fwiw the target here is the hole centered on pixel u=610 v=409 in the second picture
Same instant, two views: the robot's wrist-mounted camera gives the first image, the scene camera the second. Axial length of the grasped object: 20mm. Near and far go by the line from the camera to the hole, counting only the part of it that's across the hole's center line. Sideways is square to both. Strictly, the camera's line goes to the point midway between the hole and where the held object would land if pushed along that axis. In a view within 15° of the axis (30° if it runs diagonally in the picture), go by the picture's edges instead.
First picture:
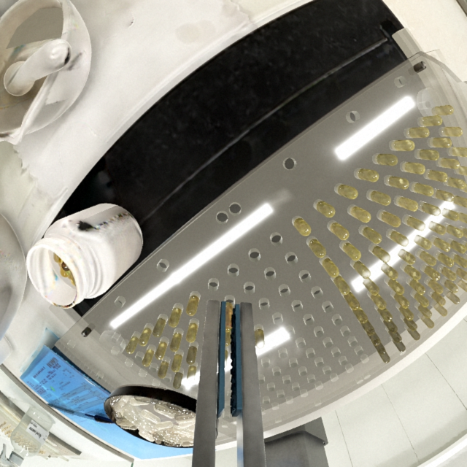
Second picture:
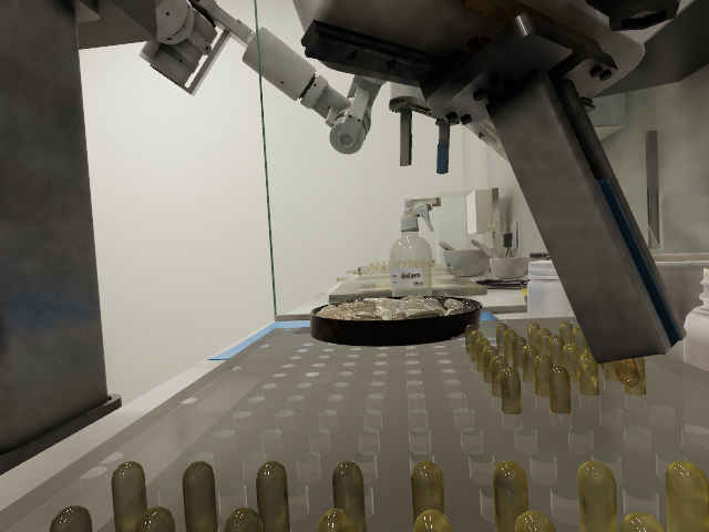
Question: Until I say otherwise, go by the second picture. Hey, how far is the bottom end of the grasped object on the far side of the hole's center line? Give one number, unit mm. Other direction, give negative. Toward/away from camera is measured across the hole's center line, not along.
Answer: -0.7

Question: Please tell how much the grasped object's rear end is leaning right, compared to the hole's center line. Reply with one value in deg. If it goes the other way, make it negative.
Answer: -13.9

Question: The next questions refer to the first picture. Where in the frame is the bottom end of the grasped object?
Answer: (227, 303)

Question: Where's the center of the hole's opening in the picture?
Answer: (229, 303)

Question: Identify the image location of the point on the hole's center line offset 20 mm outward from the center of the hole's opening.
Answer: (228, 324)

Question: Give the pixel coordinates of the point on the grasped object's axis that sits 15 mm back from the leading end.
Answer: (226, 324)

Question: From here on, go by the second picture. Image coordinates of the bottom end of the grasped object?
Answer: (631, 386)

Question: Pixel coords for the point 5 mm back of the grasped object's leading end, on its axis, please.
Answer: (626, 370)

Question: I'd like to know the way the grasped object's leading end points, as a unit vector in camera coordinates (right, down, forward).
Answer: [0.23, 0.96, -0.14]

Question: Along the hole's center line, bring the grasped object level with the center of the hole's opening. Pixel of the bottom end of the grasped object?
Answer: (632, 413)

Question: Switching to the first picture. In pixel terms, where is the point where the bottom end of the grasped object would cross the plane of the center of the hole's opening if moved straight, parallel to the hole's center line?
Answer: (228, 295)

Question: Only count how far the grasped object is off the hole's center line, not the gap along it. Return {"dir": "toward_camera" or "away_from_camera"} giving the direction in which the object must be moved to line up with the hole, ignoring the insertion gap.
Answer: {"dir": "away_from_camera"}

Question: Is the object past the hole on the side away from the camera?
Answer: No
